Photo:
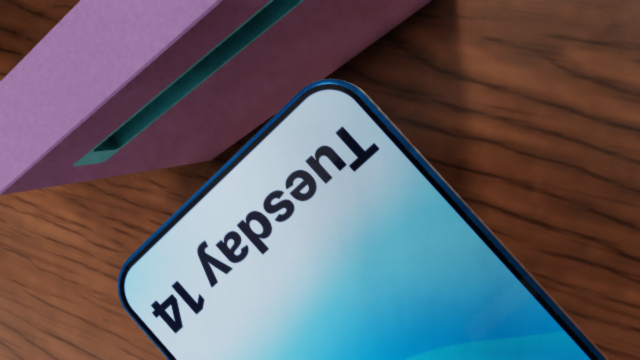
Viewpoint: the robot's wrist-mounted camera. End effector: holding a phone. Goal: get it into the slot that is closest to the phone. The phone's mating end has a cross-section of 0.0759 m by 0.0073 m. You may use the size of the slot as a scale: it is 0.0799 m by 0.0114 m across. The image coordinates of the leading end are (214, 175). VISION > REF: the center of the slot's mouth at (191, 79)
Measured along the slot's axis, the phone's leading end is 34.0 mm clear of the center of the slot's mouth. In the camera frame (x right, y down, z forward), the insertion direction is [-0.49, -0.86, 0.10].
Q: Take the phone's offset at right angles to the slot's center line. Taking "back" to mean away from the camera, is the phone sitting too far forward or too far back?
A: too far forward

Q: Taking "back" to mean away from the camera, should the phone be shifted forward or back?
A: back

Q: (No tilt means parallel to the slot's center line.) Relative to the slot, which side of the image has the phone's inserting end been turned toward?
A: Left

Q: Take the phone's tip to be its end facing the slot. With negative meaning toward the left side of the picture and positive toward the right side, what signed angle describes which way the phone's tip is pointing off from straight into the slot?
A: -12°

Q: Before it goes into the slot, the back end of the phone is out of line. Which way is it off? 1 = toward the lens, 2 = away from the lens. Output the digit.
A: 2

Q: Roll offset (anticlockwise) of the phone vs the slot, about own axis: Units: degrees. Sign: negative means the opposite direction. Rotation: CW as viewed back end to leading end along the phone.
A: -11
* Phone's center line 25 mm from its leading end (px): (287, 258)
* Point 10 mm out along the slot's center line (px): (207, 109)
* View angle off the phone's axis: 81 deg
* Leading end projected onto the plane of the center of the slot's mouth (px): (145, 50)
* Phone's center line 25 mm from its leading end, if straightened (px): (267, 272)
